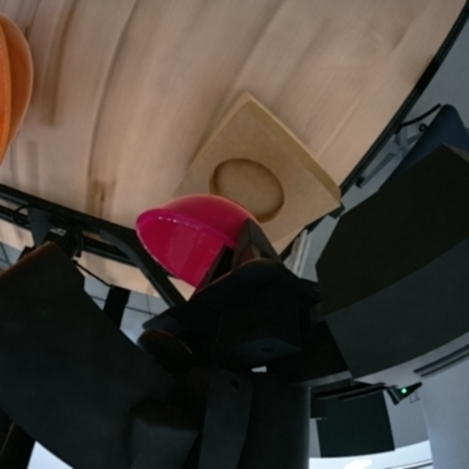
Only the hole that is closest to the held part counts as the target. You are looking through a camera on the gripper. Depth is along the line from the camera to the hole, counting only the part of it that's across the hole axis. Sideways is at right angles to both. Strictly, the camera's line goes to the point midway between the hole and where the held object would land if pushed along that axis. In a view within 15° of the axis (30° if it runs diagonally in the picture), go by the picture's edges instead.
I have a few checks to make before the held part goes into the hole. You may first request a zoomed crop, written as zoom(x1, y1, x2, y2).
zoom(130, 100, 340, 310)
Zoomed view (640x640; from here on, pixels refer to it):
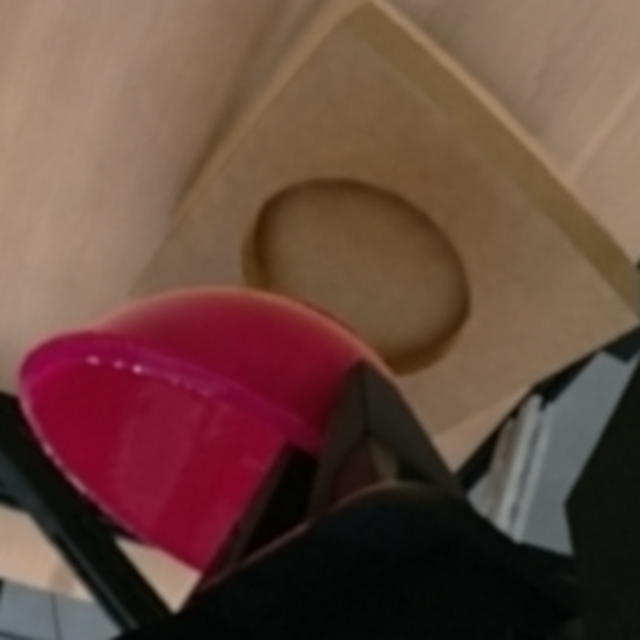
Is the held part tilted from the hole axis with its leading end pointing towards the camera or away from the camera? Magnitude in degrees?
8° towards
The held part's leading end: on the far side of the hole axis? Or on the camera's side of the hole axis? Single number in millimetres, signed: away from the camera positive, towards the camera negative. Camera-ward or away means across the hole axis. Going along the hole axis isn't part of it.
9.9
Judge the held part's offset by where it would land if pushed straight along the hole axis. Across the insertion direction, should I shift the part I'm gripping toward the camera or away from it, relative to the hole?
I should shift it toward the camera.
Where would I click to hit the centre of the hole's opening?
(350, 286)
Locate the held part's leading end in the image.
(301, 362)
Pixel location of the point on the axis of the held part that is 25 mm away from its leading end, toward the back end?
(261, 431)
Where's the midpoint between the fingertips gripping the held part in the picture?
(361, 391)
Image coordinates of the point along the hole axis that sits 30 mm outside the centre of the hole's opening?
(314, 349)
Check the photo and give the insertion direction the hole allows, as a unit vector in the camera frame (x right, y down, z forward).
[0.35, -0.68, 0.64]
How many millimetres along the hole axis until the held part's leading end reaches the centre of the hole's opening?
27.1 mm
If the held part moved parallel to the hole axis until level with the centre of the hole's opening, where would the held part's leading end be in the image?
(334, 305)
